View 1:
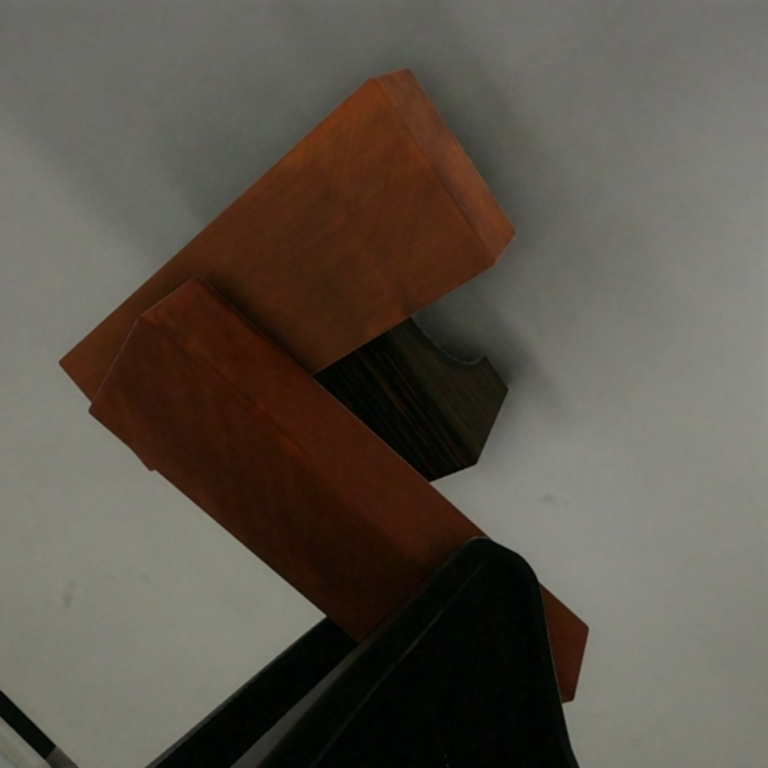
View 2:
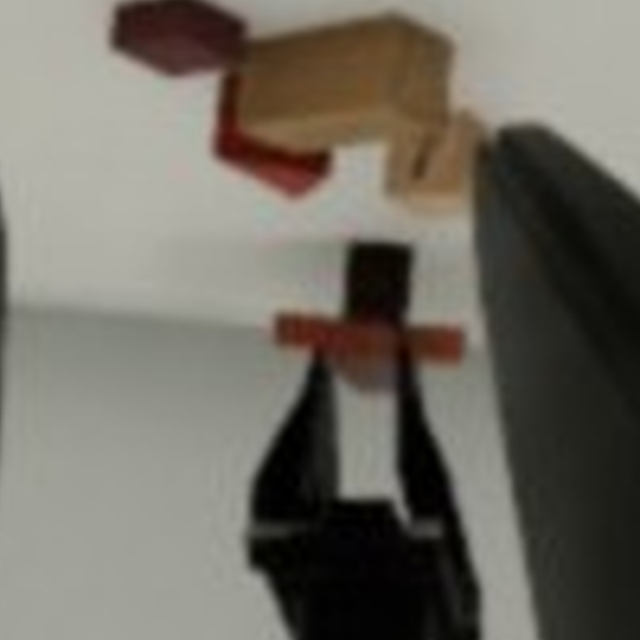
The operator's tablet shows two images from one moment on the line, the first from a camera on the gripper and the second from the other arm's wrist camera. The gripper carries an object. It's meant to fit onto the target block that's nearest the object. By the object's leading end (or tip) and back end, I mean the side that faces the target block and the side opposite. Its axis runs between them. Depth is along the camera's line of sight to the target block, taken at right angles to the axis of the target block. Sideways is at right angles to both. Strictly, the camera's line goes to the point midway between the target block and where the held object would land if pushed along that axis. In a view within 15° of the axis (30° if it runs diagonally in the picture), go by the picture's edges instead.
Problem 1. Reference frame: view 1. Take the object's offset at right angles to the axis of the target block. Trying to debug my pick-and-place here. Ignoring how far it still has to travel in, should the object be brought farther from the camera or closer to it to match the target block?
Closer

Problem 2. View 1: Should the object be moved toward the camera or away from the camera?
toward the camera

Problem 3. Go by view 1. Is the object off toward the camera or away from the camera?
away from the camera

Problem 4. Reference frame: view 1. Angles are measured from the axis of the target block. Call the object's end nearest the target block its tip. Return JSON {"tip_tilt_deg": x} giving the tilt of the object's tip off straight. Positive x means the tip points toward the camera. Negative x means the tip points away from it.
{"tip_tilt_deg": 5.7}

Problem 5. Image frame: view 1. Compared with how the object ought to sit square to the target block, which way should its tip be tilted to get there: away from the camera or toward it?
Away from the camera

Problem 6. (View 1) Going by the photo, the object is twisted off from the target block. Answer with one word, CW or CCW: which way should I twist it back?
CW

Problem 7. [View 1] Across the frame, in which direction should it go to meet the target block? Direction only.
left
